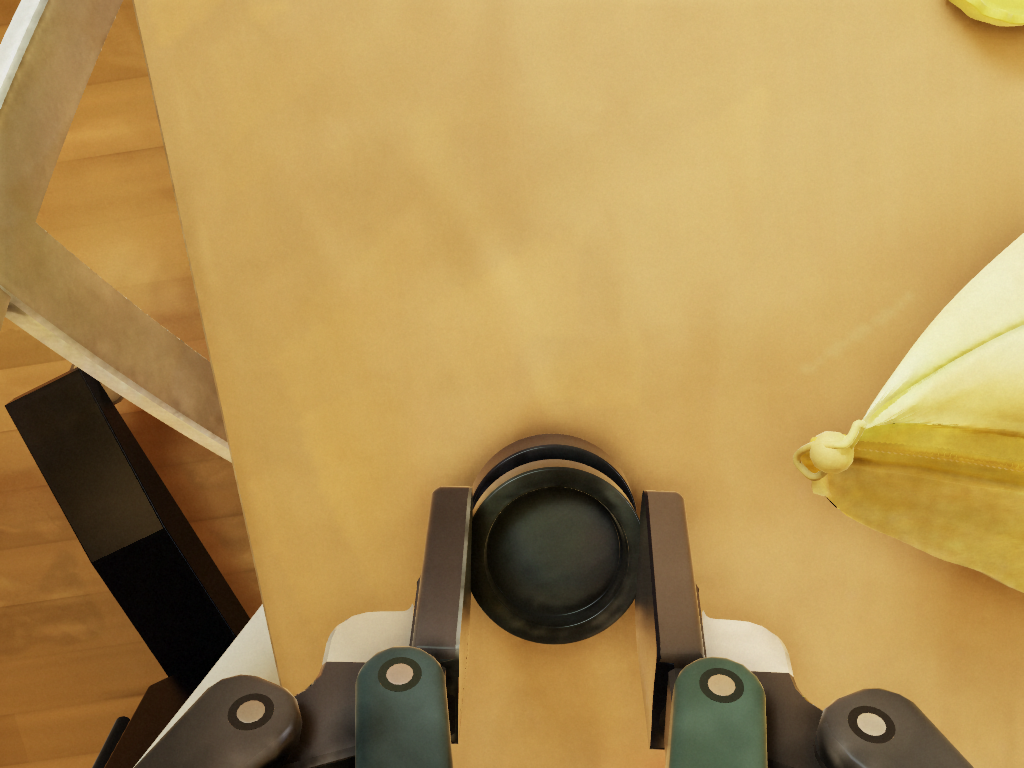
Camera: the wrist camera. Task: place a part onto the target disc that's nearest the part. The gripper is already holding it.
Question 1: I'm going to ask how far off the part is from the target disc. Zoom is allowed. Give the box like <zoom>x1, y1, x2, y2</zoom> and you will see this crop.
<zoom>350, 330, 710, 690</zoom>
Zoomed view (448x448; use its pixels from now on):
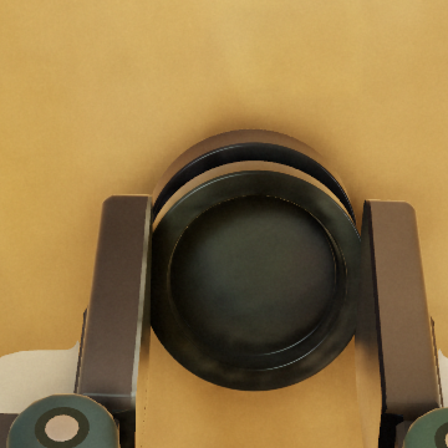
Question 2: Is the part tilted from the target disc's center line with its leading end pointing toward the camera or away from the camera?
away
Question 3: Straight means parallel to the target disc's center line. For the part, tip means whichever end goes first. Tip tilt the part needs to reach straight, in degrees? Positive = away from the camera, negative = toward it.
-8°
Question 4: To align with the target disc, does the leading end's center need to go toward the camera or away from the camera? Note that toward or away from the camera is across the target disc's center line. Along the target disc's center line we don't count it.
toward
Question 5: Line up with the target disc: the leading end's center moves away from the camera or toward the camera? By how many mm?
toward, 1 mm
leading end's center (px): (252, 267)
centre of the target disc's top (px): (252, 244)
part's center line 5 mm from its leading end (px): (254, 278)
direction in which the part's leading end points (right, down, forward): [-0.02, -0.13, 0.99]
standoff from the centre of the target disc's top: 6 mm
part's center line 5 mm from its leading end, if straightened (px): (255, 282)
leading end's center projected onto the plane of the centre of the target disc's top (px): (250, 250)
